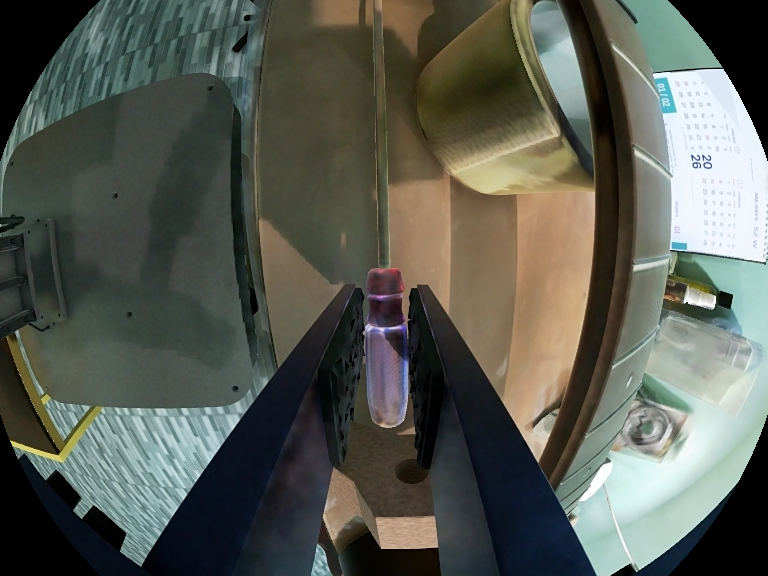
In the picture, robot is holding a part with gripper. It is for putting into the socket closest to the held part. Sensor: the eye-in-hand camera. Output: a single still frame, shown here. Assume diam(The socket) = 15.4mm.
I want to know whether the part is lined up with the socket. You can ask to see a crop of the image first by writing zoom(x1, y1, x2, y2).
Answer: zoom(250, 260, 510, 520)
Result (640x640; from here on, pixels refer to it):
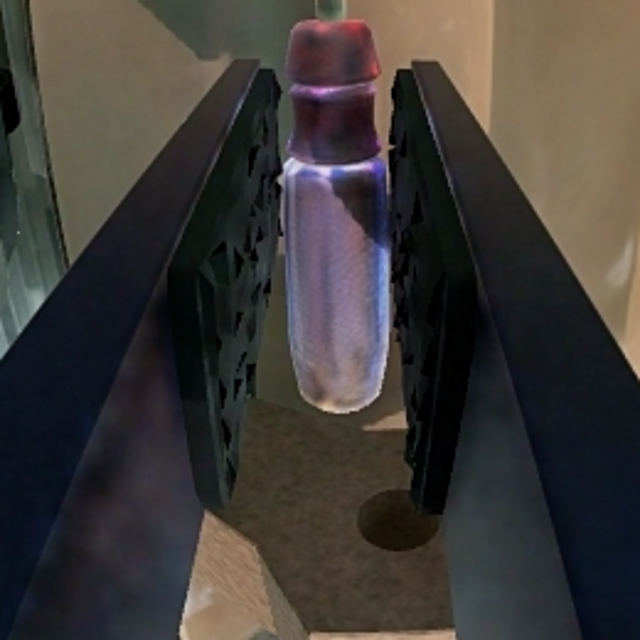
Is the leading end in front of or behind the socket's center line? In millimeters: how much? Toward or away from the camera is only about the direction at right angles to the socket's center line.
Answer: 1 mm in front
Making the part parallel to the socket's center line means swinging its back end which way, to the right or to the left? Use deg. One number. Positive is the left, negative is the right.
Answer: 1.4
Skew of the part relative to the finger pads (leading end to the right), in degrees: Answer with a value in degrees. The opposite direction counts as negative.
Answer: 1.7
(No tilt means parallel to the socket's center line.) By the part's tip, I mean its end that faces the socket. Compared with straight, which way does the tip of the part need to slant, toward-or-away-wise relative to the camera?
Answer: Away from the camera
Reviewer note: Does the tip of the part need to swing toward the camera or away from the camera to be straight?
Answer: The tip needs to swing 6.8° away from the camera.
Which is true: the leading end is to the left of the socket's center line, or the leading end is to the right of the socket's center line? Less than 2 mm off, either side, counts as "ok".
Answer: left
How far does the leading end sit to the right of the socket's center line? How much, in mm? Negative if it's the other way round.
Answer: -9
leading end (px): (340, 394)
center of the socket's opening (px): (398, 519)
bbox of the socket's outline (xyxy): [356, 488, 440, 551]
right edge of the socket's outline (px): (441, 516)
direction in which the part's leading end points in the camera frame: [0.03, 0.99, 0.14]
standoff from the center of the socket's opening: 34 mm
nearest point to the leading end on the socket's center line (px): (399, 389)
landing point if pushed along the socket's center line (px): (348, 523)
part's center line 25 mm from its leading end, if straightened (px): (332, 258)
